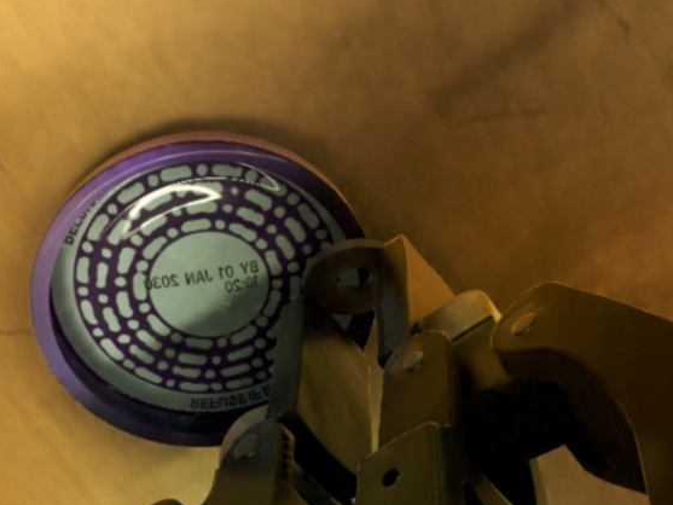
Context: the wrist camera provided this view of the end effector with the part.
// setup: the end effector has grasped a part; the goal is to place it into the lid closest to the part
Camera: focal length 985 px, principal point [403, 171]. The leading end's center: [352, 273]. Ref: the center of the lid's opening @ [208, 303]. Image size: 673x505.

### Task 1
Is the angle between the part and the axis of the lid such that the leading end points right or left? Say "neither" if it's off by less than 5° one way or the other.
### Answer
neither
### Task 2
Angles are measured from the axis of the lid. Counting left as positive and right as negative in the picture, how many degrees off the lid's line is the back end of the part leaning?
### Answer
-3°
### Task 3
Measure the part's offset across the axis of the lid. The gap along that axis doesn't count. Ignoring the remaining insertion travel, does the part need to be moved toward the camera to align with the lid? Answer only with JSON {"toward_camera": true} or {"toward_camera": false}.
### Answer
{"toward_camera": false}
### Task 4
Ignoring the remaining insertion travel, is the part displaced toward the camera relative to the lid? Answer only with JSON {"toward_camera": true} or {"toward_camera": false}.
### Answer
{"toward_camera": true}
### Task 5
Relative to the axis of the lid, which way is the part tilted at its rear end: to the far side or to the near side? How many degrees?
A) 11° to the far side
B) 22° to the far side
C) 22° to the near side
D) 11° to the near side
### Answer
B
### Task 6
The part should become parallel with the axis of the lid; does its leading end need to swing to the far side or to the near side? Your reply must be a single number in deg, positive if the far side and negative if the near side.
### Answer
+22
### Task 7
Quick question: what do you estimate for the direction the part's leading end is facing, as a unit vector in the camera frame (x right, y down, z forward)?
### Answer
[-0.22, -0.66, 0.72]
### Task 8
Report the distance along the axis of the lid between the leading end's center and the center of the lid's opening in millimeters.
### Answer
4 mm
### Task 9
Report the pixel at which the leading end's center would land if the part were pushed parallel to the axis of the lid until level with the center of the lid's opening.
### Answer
[350, 264]
